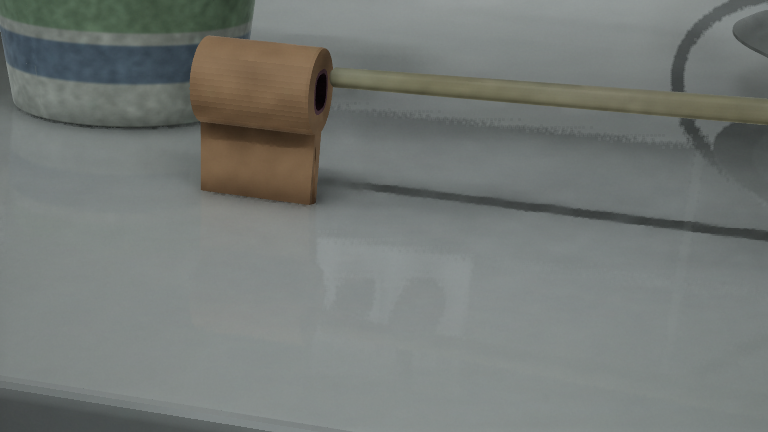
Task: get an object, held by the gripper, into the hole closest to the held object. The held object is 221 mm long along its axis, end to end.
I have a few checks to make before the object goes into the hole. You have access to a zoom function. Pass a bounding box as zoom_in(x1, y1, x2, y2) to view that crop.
zoom_in(310, 0, 480, 170)
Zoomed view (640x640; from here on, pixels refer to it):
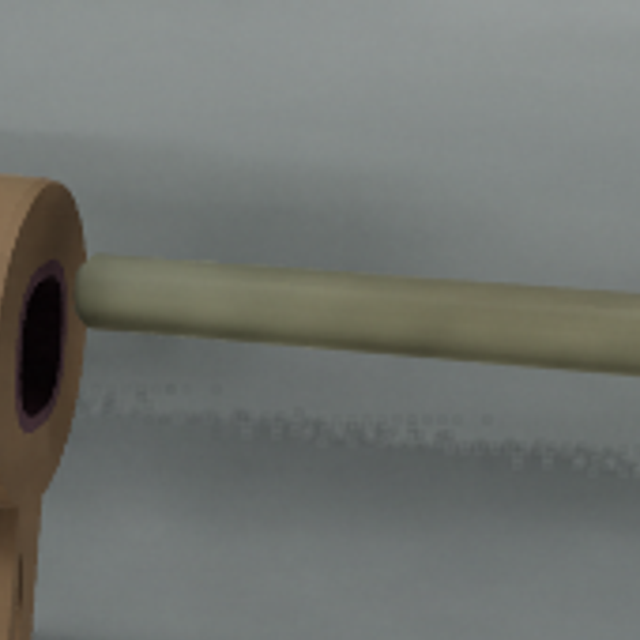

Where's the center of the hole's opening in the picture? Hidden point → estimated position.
(41, 346)

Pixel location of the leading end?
(80, 290)

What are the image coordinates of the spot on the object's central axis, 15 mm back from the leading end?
(366, 313)

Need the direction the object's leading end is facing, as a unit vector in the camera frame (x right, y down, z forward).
[-0.97, -0.10, 0.21]

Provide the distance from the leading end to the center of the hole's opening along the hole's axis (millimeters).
2

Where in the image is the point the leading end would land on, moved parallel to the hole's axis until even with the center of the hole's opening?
(39, 285)

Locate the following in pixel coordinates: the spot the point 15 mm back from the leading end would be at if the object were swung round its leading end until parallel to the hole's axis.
(365, 321)

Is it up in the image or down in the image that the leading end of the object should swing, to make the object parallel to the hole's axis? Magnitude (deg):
2° up

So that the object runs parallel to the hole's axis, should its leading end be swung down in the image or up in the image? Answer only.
Up

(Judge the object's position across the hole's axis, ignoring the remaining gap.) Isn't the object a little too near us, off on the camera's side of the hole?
Yes

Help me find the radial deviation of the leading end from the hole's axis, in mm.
3
